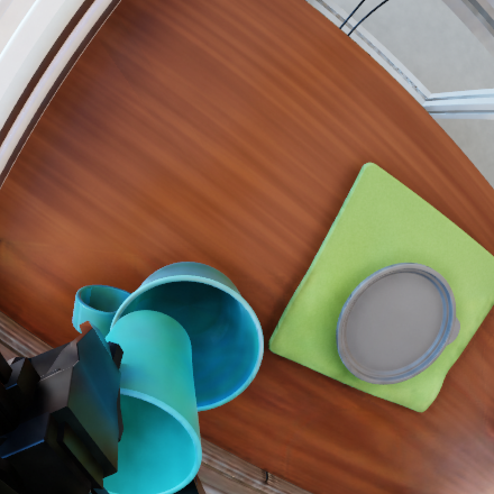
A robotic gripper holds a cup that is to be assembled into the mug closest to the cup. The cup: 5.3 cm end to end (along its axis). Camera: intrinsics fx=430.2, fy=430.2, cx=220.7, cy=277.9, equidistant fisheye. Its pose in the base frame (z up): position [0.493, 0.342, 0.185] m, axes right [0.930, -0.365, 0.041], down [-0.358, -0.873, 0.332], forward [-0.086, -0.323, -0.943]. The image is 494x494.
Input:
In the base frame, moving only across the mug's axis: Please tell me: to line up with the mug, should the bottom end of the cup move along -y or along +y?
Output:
-y
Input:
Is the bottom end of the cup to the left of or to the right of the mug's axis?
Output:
left
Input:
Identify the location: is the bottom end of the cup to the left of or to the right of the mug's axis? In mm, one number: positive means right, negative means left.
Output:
-13
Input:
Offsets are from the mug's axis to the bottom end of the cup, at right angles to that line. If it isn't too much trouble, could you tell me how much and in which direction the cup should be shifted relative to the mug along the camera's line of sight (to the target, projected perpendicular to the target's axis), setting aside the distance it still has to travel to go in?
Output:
2 mm away from the camera
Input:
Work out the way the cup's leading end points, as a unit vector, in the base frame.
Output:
[0.06, 0.04, -1.00]
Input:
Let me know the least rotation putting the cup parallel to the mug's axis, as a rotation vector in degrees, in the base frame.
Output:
[-2, 4, 0]
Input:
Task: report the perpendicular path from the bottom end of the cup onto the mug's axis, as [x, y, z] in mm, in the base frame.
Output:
[10.2, -8.6, 0.0]
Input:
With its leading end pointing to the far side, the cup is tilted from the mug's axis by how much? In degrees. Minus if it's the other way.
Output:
-4
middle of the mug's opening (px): [185, 350]
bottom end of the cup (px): [150, 346]
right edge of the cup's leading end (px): [191, 353]
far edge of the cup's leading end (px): [146, 379]
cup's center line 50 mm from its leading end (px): [123, 443]
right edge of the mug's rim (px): [257, 360]
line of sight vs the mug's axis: 29 deg
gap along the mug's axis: 4 mm
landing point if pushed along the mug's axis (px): [151, 340]
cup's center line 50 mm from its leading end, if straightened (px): [130, 436]
